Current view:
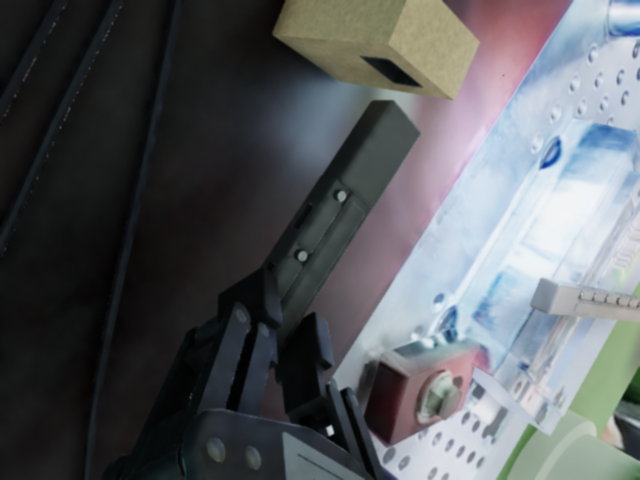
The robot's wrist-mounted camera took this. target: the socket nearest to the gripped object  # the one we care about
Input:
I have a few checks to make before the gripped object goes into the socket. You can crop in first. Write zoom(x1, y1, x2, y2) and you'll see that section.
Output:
zoom(250, 0, 600, 350)
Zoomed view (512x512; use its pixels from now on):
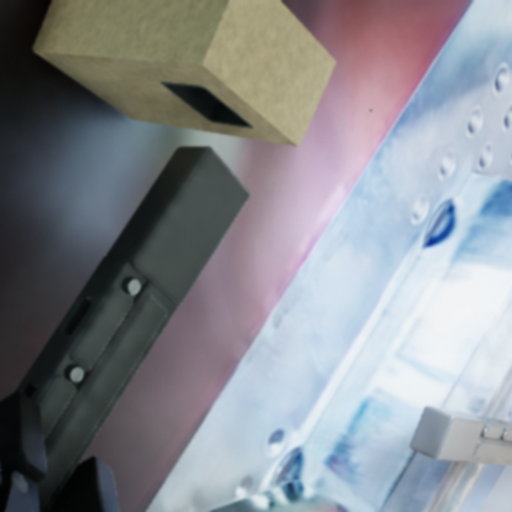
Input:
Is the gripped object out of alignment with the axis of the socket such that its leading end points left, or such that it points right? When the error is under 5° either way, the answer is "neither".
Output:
right
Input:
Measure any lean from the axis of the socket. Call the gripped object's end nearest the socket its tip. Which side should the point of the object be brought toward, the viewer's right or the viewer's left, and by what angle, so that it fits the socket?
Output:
The viewer's left, 10°
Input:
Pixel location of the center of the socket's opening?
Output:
[207, 105]
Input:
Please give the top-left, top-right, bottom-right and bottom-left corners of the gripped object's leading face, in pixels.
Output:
[177, 143], [211, 143], [254, 194], [220, 192]
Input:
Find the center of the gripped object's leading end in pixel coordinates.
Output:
[216, 169]
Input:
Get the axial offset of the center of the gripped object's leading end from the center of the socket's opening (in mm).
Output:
11 mm
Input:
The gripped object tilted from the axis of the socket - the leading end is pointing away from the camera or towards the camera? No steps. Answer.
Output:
away
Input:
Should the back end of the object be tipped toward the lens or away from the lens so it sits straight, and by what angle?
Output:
Away from the lens, 12°
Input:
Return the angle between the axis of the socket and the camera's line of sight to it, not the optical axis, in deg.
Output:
75°
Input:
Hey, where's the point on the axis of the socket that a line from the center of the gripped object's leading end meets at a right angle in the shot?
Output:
[187, 152]
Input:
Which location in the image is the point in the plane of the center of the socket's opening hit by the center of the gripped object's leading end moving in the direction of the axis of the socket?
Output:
[235, 123]
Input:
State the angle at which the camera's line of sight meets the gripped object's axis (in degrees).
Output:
66°
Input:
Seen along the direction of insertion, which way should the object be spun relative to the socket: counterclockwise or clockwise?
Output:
It should be spun clockwise.
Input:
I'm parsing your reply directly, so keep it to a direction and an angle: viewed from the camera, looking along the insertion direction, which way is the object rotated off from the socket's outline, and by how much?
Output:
counterclockwise 10°
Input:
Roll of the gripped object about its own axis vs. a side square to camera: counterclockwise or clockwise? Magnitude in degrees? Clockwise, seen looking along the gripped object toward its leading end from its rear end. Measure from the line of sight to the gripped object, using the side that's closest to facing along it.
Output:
clockwise, 34°
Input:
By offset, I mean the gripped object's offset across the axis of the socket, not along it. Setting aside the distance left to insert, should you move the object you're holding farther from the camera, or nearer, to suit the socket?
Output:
Nearer
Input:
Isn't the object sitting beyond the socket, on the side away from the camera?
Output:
Yes
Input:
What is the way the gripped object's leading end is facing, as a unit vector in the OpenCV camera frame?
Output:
[0.54, -0.83, 0.14]
